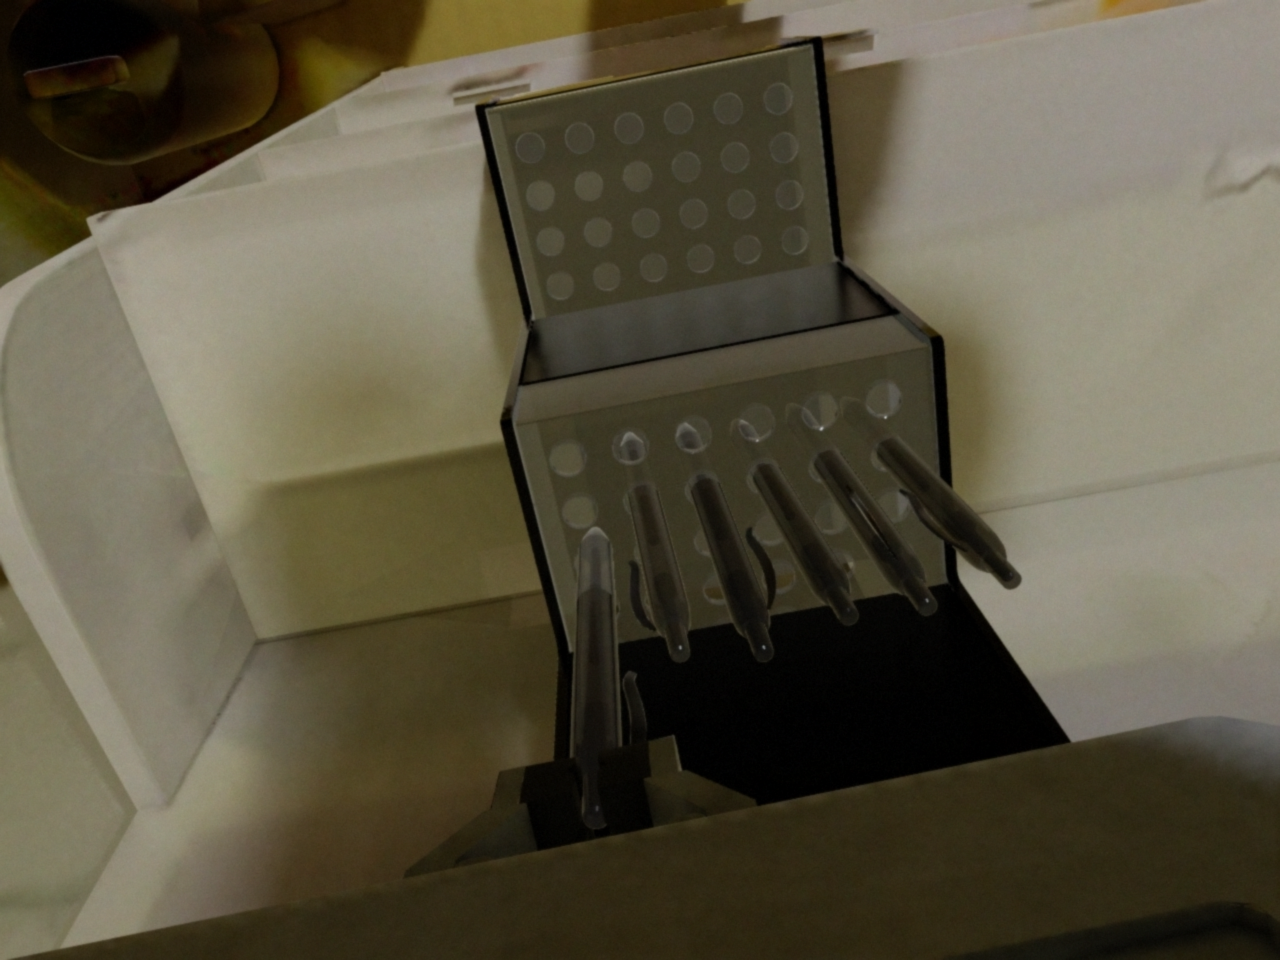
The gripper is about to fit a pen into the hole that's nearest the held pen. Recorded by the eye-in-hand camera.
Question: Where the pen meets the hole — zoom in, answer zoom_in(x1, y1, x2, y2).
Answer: zoom_in(530, 470, 670, 610)
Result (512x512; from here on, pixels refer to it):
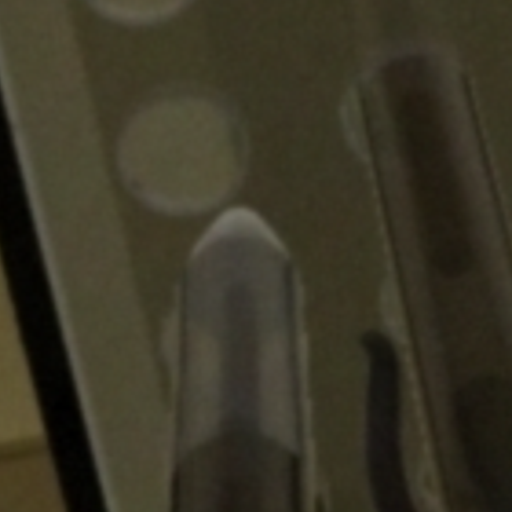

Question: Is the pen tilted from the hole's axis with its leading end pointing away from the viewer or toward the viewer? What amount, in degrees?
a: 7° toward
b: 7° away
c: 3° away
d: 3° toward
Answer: b

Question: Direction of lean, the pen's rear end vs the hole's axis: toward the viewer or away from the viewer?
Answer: toward

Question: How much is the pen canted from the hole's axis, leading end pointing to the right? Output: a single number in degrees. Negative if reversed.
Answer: 0

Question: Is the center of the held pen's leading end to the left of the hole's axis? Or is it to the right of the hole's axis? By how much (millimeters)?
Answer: 4.9 mm right

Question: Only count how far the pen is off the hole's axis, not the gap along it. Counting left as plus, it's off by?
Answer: -4.9 mm

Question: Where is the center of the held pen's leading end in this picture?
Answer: [239, 224]

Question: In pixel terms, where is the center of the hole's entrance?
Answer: [183, 156]

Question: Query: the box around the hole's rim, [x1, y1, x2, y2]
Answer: [122, 101, 244, 210]

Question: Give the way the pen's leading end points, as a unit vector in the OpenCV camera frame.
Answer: [-0.04, -0.31, 0.95]

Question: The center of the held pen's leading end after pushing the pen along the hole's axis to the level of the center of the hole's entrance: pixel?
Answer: [238, 153]
